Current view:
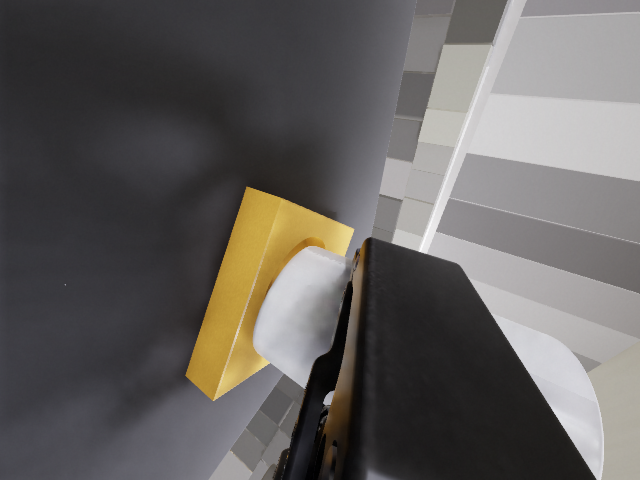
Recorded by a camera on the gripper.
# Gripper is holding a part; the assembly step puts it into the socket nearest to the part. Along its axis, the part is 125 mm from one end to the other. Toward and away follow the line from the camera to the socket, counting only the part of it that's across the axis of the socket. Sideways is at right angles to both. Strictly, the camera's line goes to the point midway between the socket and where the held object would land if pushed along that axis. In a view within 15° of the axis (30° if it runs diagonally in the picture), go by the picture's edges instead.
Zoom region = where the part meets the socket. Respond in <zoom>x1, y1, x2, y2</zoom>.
<zoom>90, 150, 360, 420</zoom>
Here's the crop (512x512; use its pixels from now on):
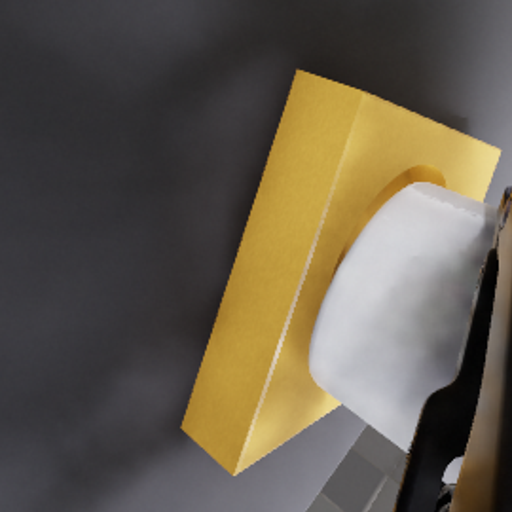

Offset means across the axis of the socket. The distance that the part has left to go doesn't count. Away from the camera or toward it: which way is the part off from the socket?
toward

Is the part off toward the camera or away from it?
toward

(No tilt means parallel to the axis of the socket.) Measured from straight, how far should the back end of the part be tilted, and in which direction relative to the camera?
7°, toward the camera

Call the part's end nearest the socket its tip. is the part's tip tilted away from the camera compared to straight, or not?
no

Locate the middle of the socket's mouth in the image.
(396, 257)

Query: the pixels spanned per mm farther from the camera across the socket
1.1

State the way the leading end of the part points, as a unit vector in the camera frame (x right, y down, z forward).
[-0.88, -0.38, 0.29]

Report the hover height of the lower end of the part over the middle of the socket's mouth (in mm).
6.2

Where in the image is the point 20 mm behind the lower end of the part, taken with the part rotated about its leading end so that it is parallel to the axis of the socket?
(430, 304)

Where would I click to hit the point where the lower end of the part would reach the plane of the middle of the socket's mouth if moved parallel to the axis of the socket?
(363, 268)
